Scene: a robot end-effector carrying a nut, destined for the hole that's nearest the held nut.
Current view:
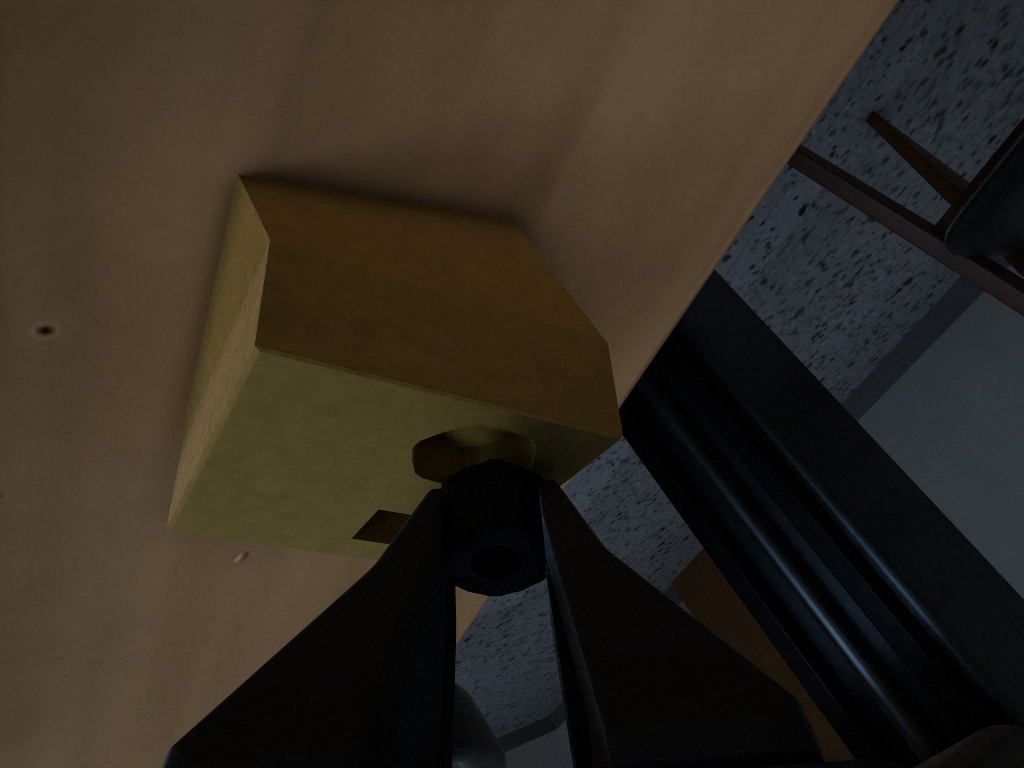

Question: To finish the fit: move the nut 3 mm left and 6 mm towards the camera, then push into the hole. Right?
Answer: No. Tilt the nut's back end 16° away from the camera, pivoting on its leading end. Then make that move, and push it straight in.
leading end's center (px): (493, 494)
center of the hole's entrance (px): (474, 458)
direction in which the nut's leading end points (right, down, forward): [-0.05, -0.65, 0.76]
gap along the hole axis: 5 mm
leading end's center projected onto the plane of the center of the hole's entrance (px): (492, 473)
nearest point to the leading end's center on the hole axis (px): (475, 480)
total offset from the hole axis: 7 mm
